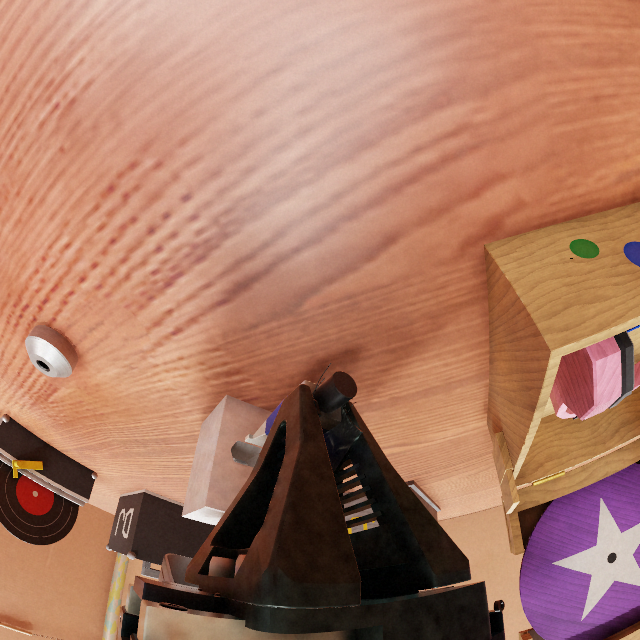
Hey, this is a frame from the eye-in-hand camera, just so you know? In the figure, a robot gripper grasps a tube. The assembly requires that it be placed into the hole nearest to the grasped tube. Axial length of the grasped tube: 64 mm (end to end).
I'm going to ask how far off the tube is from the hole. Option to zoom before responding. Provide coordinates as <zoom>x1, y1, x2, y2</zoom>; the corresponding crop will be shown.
<zoom>160, 300, 380, 520</zoom>
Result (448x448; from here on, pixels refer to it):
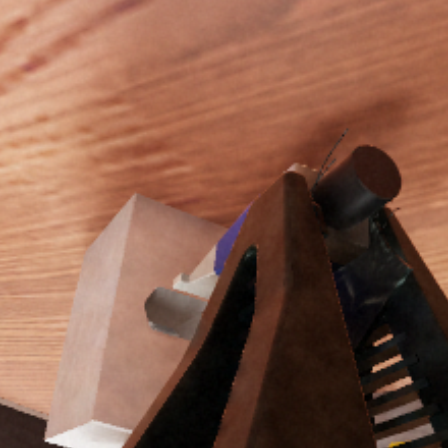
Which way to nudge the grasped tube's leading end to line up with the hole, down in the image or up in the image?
Up
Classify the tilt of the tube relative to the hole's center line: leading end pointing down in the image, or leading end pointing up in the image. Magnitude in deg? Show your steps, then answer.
Leading end at (214, 296)
50 mm back along its center line: (332, 207)
If it were straight, that would be at (336, 211)
The difference has a component of 3.0 px up in the image
At about 4.54 px/mm, that's 3.0 / 4.54 = 0.7 mm
Its back end leans asin(0.7 / 50) = 1° that way, so its leading end points down in the image
So: Down, 1 degree
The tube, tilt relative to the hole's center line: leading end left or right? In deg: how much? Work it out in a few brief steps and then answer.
Leading end at (214, 296)
50 mm back along its center line: (332, 207)
If it were straight, that would be at (336, 211)
The difference has a component of 3.9 px left
At about 4.66 px/mm, that's 3.9 / 4.66 = 0.8 mm
Its back end leans asin(0.8 / 50) = 1° that way, so its leading end points right
So: Right, 1 degree
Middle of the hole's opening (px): (183, 316)
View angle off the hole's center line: 30 degrees
